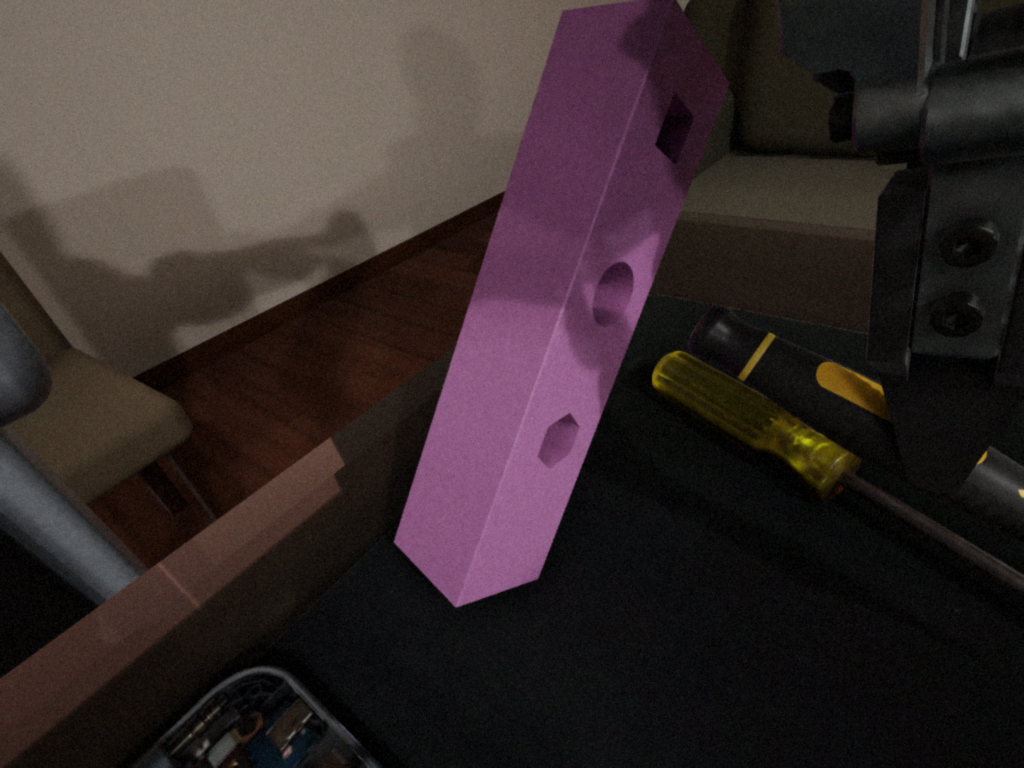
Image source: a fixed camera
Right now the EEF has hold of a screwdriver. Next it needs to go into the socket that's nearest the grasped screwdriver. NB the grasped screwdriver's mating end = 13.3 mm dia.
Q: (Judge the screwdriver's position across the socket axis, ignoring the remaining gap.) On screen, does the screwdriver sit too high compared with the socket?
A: No
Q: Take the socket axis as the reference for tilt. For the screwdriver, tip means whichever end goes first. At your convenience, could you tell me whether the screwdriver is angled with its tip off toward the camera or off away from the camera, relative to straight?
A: Toward
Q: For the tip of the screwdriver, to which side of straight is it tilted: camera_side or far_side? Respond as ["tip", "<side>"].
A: ["tip", "camera_side"]
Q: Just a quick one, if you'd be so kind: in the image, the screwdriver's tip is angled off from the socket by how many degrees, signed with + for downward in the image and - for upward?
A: -12°
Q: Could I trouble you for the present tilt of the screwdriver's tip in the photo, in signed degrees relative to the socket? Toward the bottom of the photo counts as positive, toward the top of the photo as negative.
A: -12°
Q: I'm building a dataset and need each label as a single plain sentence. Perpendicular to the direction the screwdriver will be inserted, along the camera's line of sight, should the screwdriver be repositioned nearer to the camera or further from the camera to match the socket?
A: It should be repositioned further from the camera.
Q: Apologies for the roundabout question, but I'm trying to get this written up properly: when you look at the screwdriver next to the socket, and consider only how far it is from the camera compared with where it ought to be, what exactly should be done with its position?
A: Move it farther from the camera
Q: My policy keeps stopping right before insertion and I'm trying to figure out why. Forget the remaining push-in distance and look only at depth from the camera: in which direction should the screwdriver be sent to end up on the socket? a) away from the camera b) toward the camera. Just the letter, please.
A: a
